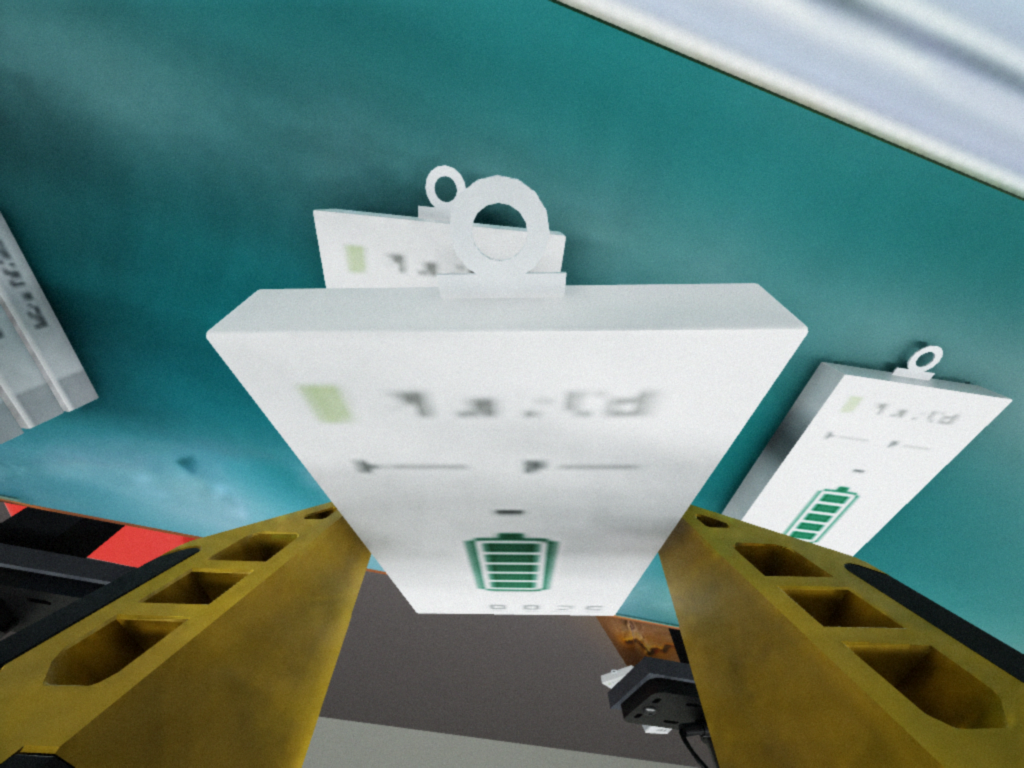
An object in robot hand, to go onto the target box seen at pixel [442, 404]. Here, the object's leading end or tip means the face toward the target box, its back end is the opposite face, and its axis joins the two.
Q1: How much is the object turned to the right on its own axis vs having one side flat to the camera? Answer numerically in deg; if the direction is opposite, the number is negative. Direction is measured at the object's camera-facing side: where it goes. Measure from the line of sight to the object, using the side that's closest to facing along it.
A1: -2
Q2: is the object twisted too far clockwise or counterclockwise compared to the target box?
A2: counterclockwise
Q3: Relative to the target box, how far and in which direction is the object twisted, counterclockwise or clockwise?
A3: It's twisted 6° counterclockwise.
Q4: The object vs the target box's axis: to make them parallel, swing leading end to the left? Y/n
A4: No
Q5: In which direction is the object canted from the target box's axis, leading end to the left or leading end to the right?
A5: Left
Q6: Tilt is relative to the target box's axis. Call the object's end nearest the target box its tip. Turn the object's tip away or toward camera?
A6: away
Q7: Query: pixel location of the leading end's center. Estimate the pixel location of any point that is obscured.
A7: (512, 499)
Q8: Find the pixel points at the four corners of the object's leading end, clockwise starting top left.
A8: (257, 287), (759, 281), (608, 579), (423, 577)
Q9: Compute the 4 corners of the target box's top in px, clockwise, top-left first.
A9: (310, 207), (568, 234), (522, 523), (363, 510)
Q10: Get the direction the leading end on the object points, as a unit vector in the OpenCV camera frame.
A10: [0.02, -0.68, 0.74]
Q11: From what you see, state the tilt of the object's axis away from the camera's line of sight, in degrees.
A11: 61°
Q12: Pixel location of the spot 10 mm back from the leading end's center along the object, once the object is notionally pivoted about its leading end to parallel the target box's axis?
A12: (511, 528)
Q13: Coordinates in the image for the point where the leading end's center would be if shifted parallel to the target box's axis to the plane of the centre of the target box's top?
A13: (514, 412)
